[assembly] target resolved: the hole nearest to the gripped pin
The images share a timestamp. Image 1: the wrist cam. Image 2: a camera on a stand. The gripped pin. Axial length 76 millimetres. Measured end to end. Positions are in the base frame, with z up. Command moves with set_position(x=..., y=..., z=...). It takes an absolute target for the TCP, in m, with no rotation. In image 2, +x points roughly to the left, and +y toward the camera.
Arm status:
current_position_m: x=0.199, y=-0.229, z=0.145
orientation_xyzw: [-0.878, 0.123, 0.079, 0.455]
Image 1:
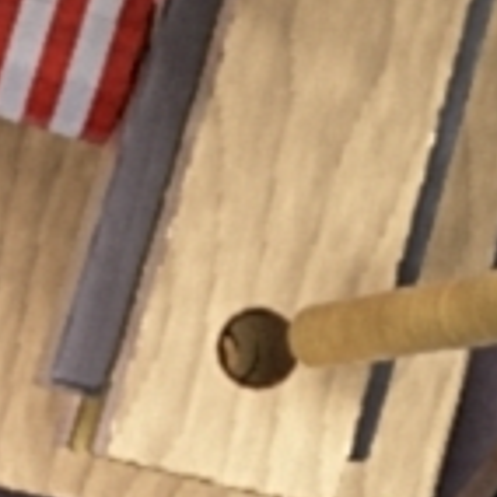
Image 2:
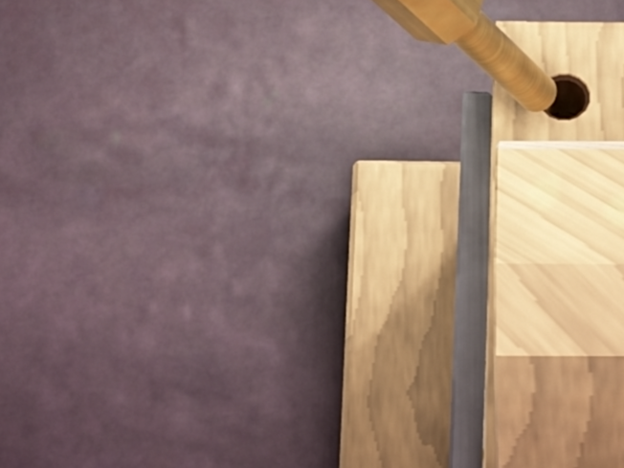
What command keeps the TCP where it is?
set_position(x=0.199, y=-0.229, z=0.145)

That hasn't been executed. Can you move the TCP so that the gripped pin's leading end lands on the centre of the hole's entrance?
set_position(x=0.196, y=-0.231, z=0.141)
